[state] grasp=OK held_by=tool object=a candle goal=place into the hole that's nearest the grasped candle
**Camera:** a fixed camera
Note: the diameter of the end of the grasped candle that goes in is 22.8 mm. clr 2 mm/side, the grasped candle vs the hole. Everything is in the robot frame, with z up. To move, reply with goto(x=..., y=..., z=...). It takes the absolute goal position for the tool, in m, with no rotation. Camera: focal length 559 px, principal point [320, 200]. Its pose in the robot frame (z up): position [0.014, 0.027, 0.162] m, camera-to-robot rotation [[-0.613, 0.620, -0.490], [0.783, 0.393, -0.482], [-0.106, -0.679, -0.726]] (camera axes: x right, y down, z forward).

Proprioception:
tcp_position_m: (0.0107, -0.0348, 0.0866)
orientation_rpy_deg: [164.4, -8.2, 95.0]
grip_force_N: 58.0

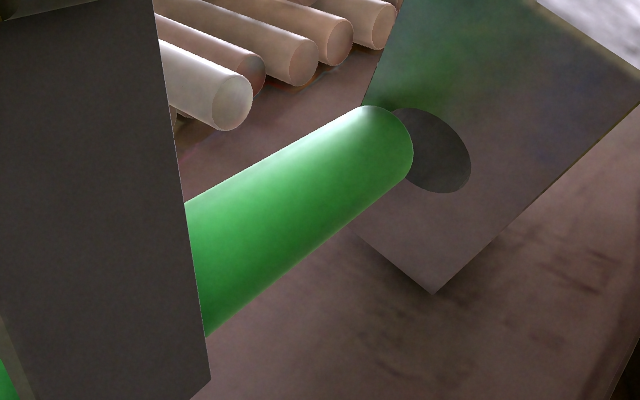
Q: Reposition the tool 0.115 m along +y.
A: goto(x=0.0107, y=0.0802, z=0.0866)

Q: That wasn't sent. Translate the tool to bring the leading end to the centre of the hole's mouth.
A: goto(x=0.0075, y=-0.0224, z=0.0876)
